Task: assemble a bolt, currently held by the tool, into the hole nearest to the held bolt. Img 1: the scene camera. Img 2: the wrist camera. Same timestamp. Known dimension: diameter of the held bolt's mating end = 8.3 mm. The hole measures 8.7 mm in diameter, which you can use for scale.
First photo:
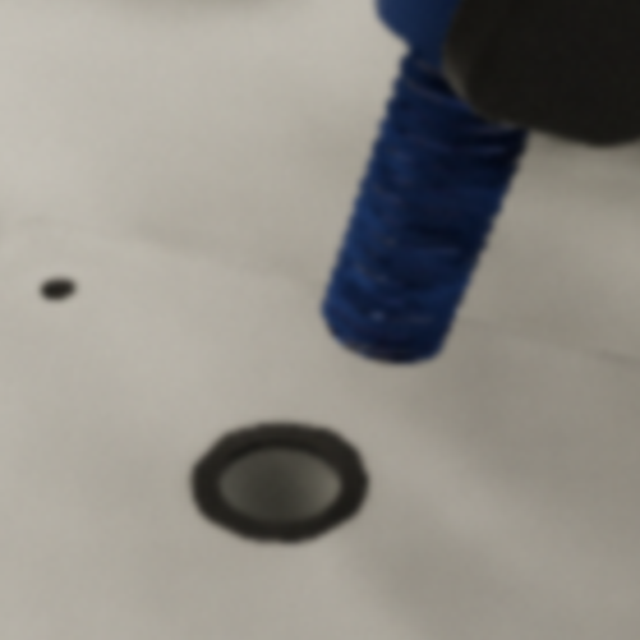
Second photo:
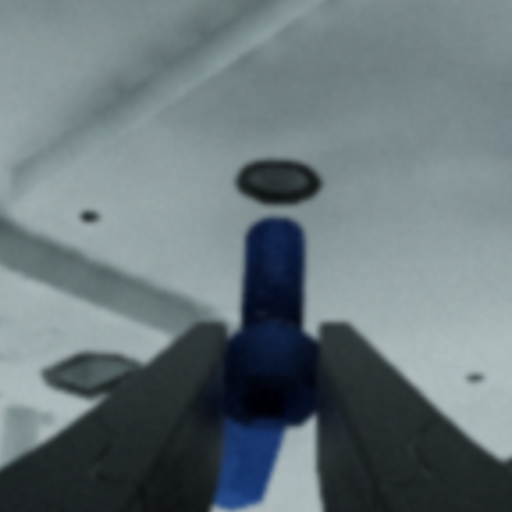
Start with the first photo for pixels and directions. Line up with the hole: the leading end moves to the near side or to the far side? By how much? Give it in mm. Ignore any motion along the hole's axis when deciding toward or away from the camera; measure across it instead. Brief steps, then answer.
The first photo: leading end at (380, 327), hole at (279, 479)
The second photo: leading end at (275, 236), hole at (278, 182)
Let g be the gap along the axis, d the offset away from the first photo's camera, and s the offset to the right in the first photo
s ≈ 6.2 mm
In the first photo it looks 10.4 mm out along the axis: 0.71 g + 0.7 d - 0.03 s = 10.4
In the second photo it looks 7.5 mm out along the axis: 0.86 g - 0.16 d - 0.49 s = 7.5
Solving: g = 12.7 mm, d = 2.3 mm
Answer: Near side, 2.3 mm
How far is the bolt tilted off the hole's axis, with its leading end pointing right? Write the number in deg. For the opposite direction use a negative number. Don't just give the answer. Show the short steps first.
Leading end at (380, 327)
10 mm back along its center line: (430, 194)
If it were straight, that would be at (393, 196)
The difference has a component of 36.7 px right
At about 17.51 px/mm, that's 36.7 / 17.51 = 2.1 mm
Its rear end leans asin(2.1 / 10) = 12° that way, so its leading end points left
Answer: -12
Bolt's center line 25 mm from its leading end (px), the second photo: (271, 381)
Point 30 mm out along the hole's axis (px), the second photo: (270, 367)
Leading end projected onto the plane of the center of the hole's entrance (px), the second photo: (278, 159)
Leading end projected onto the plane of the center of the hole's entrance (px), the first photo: (367, 463)
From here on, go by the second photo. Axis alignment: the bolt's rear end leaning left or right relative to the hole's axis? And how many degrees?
Right, 1°
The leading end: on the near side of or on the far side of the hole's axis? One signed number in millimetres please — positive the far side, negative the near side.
-6.6
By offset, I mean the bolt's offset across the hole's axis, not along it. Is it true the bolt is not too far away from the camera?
Yes
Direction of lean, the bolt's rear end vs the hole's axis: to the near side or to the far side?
Near side
